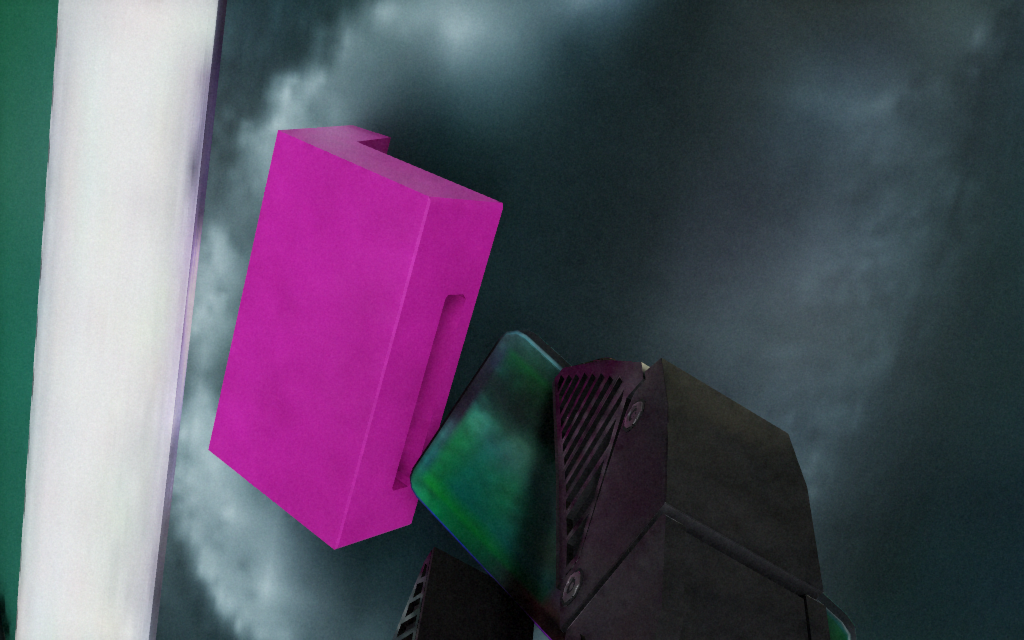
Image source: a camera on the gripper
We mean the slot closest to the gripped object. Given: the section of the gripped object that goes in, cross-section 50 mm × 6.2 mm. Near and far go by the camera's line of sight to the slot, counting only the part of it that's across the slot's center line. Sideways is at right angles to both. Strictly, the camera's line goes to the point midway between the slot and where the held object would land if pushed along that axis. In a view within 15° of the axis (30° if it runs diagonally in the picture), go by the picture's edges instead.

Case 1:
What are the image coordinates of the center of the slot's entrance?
(428, 394)
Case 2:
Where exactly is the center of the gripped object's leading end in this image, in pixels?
(460, 403)
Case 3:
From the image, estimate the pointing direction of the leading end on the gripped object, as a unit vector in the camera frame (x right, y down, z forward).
[-0.69, -0.62, 0.37]
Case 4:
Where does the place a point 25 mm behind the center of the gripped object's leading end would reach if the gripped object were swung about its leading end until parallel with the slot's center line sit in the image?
(543, 452)
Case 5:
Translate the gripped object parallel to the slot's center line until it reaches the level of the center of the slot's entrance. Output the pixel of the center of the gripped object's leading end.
(433, 387)
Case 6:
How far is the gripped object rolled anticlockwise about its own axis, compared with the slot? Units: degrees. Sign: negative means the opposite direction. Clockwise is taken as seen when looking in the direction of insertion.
-3
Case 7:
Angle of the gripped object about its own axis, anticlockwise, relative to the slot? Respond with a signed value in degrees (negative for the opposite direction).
-3
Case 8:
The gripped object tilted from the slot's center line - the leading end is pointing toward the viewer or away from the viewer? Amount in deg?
toward, 12 degrees
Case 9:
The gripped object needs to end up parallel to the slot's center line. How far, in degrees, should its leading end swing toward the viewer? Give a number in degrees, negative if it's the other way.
-12
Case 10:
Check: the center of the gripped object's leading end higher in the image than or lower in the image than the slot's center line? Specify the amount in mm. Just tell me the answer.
higher, 2.0 mm
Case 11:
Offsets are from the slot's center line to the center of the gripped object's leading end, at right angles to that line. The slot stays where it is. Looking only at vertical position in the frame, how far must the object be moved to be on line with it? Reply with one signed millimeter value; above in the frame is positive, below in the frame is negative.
-2.0 mm
